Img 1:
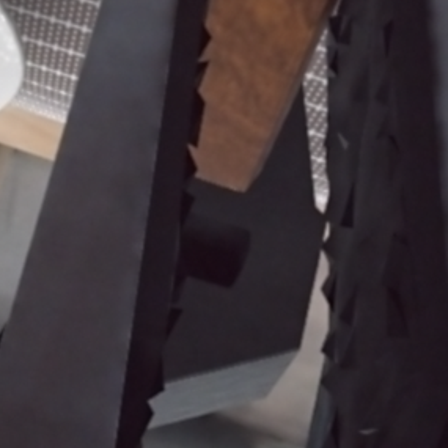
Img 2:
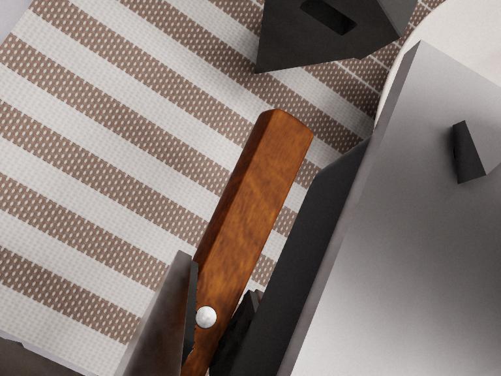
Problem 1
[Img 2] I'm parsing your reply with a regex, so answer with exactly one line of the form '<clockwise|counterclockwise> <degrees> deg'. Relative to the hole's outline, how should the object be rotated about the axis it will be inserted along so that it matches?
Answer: counterclockwise 3.3 deg

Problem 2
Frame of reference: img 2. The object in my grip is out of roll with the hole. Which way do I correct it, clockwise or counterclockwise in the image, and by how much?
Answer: Counterclockwise, by 3.3°.

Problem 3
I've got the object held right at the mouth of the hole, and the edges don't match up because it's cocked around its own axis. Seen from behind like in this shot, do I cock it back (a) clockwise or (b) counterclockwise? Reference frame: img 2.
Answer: b

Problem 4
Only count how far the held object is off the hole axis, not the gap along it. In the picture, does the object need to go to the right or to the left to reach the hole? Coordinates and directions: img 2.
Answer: It needs to go to the left.

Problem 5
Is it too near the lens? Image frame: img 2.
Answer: No

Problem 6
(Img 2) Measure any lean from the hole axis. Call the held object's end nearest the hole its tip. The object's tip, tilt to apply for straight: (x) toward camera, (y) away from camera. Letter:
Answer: x

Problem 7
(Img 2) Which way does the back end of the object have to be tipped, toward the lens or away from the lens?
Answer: Away from the lens

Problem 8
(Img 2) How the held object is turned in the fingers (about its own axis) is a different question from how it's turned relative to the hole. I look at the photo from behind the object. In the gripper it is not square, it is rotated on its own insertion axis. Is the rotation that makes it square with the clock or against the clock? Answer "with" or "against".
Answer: against

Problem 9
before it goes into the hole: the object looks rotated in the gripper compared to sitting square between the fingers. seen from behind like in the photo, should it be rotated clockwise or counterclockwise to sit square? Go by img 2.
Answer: counterclockwise
